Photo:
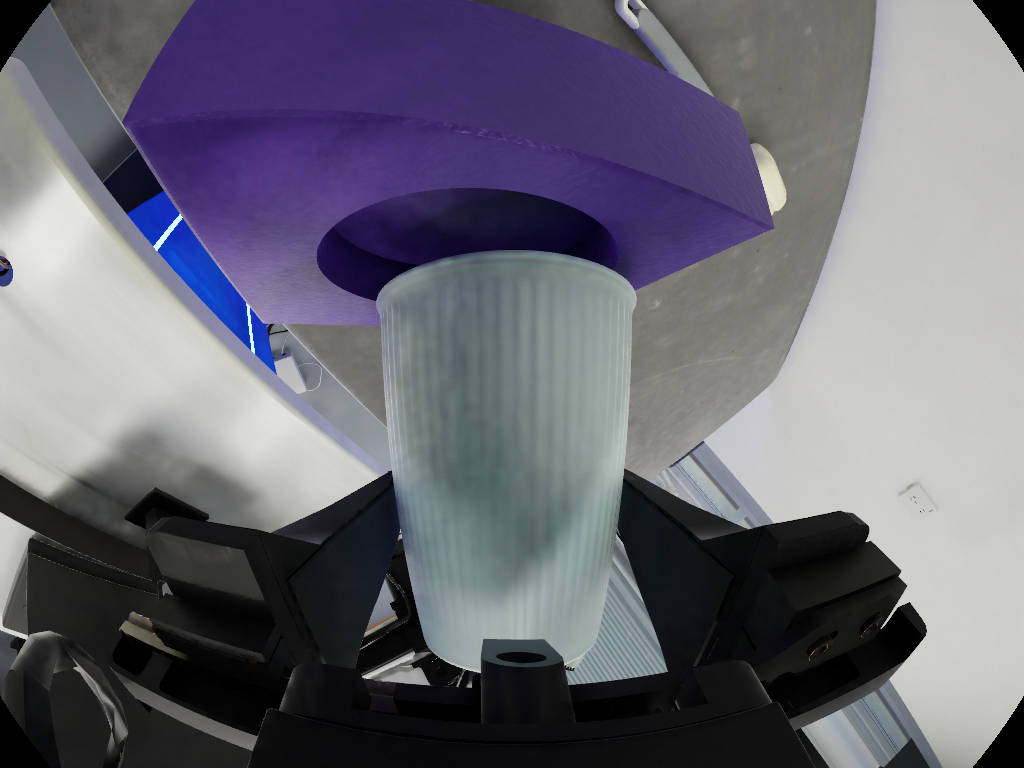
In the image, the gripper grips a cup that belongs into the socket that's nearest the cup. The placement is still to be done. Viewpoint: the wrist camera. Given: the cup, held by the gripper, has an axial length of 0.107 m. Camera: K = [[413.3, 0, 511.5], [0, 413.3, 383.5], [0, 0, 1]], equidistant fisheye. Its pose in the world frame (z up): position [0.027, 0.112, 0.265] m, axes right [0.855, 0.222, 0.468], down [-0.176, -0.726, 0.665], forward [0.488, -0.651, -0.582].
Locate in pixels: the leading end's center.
(505, 306)

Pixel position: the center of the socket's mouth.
(465, 269)

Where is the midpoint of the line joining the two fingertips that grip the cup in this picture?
(506, 484)

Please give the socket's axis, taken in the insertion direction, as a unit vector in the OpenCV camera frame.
[-0.03, -1.00, 0.10]

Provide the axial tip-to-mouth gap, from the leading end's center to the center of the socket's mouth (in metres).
0.008

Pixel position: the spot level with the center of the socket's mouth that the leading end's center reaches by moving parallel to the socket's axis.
(504, 282)

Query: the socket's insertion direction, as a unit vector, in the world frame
[0.20, 0.65, -0.73]

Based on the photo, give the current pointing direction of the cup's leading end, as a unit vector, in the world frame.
[0.23, 0.62, -0.75]

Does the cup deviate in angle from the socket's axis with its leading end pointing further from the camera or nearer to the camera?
Further

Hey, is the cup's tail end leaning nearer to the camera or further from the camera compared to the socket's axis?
Nearer

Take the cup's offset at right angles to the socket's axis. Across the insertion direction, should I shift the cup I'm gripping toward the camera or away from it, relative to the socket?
I should shift it toward the camera.

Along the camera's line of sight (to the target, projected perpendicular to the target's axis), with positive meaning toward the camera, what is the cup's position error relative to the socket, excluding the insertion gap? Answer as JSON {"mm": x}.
{"mm": -13}

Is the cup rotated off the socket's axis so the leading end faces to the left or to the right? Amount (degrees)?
1° right

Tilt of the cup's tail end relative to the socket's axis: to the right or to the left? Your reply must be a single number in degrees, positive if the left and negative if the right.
1

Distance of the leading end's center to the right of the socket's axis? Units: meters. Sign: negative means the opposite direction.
0.012

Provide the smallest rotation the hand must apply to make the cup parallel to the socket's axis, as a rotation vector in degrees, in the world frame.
[2, 1, 2]
